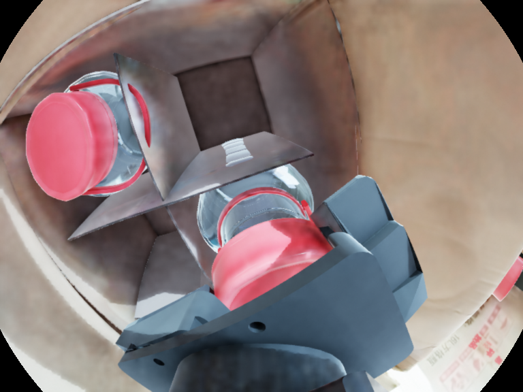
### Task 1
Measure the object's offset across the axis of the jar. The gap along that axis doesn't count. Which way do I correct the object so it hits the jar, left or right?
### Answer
right

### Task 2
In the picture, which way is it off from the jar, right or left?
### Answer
left

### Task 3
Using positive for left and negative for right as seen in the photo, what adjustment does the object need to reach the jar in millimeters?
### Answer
-1.6 mm

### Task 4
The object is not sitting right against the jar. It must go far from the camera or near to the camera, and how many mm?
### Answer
Far from the camera, by 10.4 mm.

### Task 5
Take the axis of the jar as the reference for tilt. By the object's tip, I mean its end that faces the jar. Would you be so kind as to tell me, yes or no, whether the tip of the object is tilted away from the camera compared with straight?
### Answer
No

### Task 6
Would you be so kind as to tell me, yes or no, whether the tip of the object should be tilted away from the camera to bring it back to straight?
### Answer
Yes
